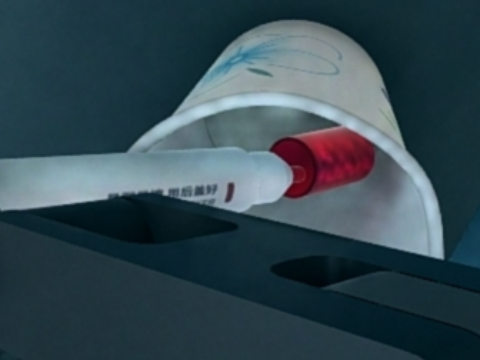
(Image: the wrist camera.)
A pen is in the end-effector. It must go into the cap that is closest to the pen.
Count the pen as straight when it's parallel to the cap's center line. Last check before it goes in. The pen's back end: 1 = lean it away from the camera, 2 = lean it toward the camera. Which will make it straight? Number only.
2
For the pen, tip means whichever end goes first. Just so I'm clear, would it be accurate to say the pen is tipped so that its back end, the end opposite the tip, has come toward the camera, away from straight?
No
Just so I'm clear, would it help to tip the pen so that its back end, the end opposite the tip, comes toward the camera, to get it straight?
Yes
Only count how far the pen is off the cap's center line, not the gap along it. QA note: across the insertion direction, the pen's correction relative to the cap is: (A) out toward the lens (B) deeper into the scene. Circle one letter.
B
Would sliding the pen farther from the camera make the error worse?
No
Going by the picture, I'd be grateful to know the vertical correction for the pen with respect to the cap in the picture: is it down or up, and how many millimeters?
Up, 2.1 mm
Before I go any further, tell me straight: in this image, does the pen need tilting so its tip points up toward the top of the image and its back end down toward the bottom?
Yes
